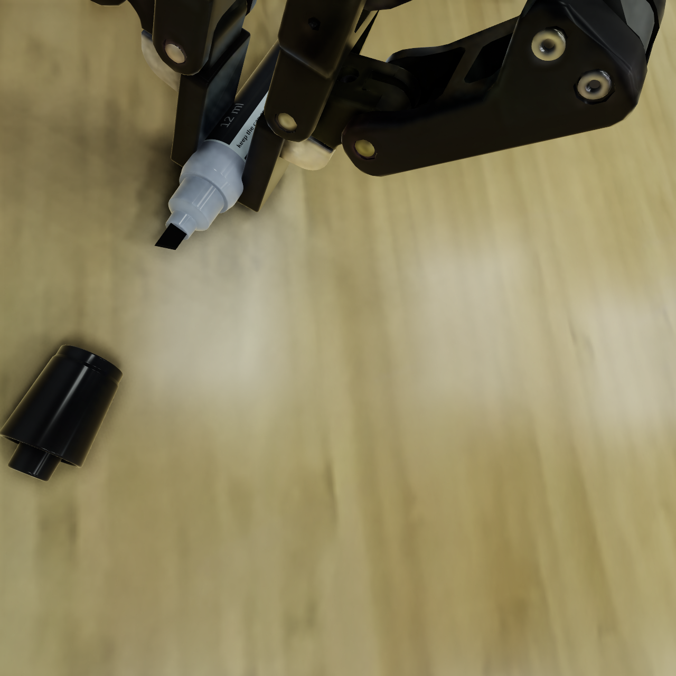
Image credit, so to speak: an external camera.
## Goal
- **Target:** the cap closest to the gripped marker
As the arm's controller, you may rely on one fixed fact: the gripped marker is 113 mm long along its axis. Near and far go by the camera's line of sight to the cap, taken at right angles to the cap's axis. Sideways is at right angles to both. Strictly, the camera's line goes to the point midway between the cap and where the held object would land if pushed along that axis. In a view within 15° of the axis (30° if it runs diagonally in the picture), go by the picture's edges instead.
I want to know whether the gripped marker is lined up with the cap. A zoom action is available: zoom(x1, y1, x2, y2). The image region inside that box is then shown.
zoom(0, 110, 350, 460)
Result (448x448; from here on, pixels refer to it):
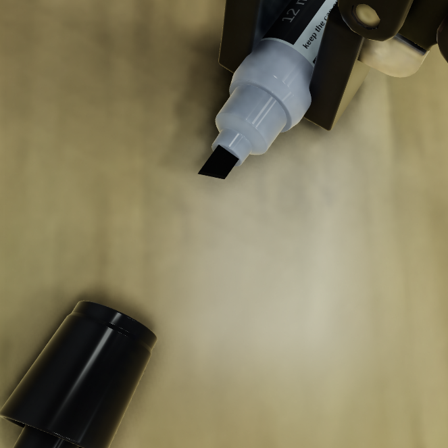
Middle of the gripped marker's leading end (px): (205, 177)
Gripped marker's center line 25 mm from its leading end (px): (266, 90)
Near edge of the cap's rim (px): (122, 314)
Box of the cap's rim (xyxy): [84, 303, 152, 337]
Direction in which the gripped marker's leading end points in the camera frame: [-0.39, 0.81, -0.44]
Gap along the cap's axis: 32.6 mm
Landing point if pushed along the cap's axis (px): (123, 319)

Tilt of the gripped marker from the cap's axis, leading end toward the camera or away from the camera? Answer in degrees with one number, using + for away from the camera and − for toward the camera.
-1

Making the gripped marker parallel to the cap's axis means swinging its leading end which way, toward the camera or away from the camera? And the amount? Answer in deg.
1° away

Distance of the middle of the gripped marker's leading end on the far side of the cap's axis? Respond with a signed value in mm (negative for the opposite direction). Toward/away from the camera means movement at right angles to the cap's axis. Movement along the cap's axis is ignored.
-2.5

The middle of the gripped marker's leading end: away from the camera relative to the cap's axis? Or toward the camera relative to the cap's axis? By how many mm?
2.5 mm toward

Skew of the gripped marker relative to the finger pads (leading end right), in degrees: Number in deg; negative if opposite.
1
